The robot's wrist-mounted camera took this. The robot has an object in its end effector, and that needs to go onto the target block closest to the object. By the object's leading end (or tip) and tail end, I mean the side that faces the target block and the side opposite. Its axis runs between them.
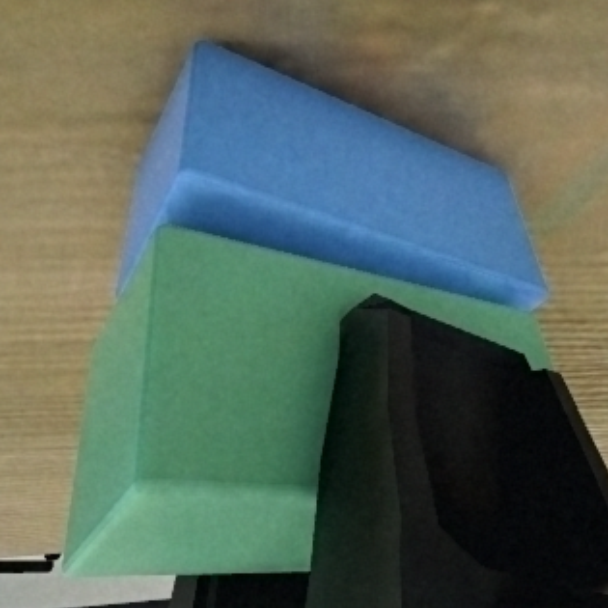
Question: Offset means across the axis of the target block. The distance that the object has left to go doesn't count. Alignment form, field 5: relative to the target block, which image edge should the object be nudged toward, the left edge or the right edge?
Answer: Right edge
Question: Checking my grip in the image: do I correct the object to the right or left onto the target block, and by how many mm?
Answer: Right, 3.1 mm
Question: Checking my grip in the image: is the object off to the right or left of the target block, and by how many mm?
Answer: Left, 3.1 mm
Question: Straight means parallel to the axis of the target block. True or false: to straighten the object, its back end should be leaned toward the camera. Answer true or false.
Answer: true
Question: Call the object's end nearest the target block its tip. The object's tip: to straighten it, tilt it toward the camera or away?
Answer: Away, by 2.5°.
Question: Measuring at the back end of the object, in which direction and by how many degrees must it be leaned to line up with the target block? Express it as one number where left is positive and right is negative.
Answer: +1.6°
